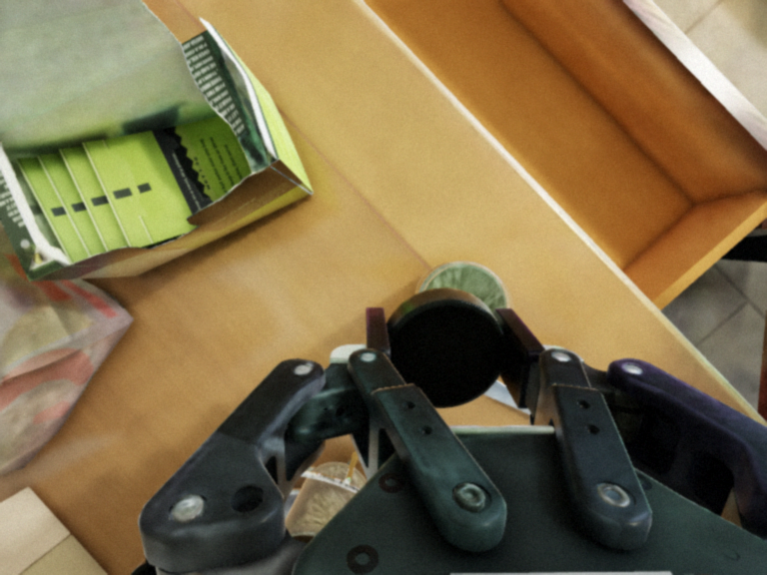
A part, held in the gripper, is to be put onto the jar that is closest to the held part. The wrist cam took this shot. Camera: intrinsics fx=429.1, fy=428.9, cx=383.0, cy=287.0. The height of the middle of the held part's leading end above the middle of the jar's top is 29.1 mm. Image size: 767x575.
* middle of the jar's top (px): (463, 307)
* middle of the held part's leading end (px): (440, 341)
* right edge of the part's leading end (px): (498, 339)
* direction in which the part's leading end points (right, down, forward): [-0.04, -0.36, 0.93]
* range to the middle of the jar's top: 19.8 cm
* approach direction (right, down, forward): [0.07, -0.04, 1.00]
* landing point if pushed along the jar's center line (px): (436, 331)
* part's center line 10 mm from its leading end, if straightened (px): (442, 346)
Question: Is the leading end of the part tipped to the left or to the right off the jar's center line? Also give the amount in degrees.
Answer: 5.7° left
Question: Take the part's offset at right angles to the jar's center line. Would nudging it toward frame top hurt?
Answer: No
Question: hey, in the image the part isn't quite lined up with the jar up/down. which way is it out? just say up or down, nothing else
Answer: down
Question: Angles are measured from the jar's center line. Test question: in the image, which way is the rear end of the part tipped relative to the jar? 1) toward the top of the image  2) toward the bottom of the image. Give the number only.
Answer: 2
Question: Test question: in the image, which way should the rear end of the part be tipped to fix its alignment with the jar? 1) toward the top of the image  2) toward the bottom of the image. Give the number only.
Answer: 1
